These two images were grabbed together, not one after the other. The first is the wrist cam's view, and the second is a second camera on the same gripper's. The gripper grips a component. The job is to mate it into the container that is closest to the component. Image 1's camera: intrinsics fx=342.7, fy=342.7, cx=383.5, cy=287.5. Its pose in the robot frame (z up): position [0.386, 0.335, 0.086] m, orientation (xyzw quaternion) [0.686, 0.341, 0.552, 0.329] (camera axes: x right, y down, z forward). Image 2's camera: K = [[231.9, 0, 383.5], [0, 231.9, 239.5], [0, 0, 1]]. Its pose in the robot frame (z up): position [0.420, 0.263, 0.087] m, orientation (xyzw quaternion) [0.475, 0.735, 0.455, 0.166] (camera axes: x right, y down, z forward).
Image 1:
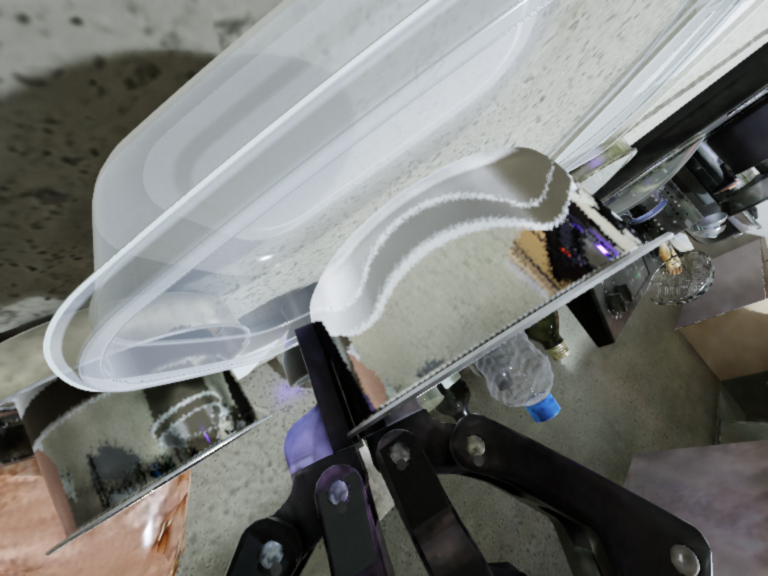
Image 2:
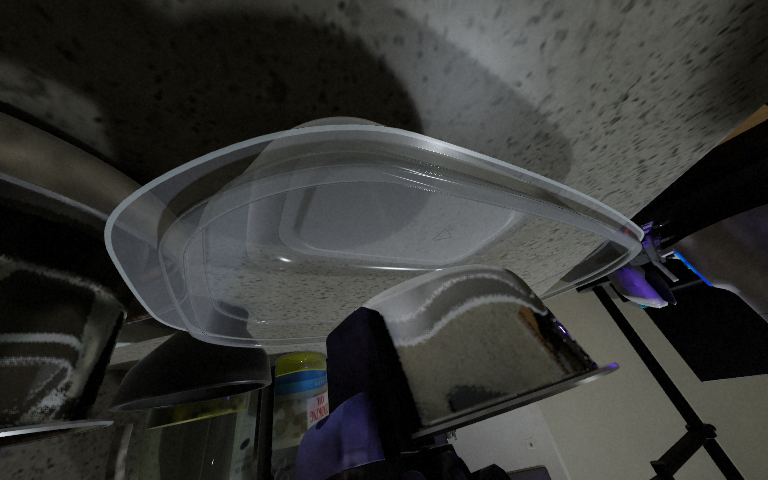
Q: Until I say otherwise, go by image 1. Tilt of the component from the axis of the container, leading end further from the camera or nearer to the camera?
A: further
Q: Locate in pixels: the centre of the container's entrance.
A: [442, 215]
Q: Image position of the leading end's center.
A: [424, 248]
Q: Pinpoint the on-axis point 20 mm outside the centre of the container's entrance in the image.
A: [474, 259]
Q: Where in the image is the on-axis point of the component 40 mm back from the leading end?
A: [490, 340]
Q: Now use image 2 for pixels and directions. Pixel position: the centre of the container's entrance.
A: [438, 302]
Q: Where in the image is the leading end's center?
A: [423, 315]
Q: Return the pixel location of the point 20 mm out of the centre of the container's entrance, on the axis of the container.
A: [450, 341]
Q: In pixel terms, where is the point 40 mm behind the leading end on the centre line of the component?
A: [461, 408]
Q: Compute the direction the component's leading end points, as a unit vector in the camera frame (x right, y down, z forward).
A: [-0.27, -0.73, 0.62]
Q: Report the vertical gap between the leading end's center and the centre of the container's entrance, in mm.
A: 6.4 mm
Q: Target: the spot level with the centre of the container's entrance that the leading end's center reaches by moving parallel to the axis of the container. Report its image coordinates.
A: [420, 303]
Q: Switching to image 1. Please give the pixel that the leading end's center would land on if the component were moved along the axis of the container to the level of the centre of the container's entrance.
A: [414, 234]
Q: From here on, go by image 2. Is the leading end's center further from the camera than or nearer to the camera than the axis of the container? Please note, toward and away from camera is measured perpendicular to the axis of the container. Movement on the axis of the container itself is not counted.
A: nearer
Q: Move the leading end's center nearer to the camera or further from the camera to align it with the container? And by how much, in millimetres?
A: further, 8.1 mm
